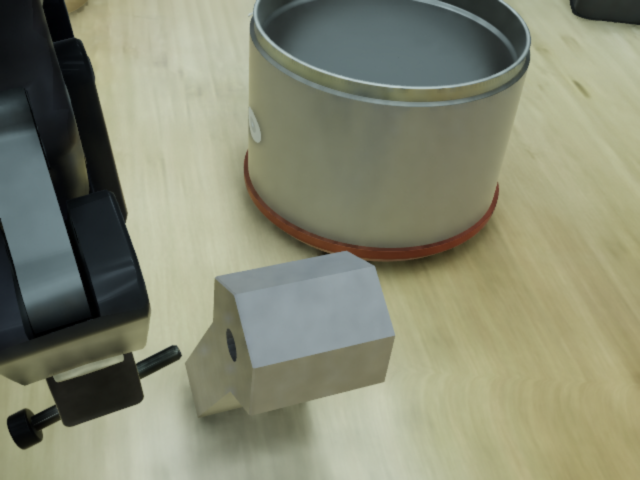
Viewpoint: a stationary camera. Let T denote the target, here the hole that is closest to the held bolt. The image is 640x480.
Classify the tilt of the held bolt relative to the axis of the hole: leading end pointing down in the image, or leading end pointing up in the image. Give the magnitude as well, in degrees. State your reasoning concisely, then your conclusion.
Leading end at [179, 350]
30 mm back along its center line: [75, 403]
If it were straight, that would be at [63, 376]
The difference has a component of 29.5 px down in the image
At about 3.92 px/mm, that's 29.5 / 3.92 = 7.5 mm
Its rear end leans asin(7.5 / 30) = 14° that way, so its leading end points up in the image
=> 14 degrees up
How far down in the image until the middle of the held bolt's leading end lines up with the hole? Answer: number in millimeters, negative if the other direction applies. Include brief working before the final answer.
Leading end at [179, 350], hole at [231, 345]
Gap along the axis ≈ 14.6 mm
Pushed straight in, it lands at [232, 338]
Its miss has a component of 5.9 px up in the image
Scale that way ≈ 3.72 px/mm
Offset = 5.9 / 3.72 = 1.6 mm
=> 1.6
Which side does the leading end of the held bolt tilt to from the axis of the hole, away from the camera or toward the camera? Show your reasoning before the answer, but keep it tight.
If it were straight, the held bolt would be seen about 80° from end-on
It's seen about 96° from end-on
Its rear end leans 96 - 80 = 16° away from the camera, so its leading end points toward the camera
=> Toward
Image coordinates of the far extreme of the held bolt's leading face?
[179, 349]
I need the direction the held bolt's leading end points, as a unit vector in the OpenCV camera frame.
[0.89, -0.45, 0.08]
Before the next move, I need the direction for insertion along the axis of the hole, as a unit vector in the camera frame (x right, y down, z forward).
[0.93, -0.18, 0.33]
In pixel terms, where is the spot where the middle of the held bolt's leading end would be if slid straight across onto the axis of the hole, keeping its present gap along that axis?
[178, 356]
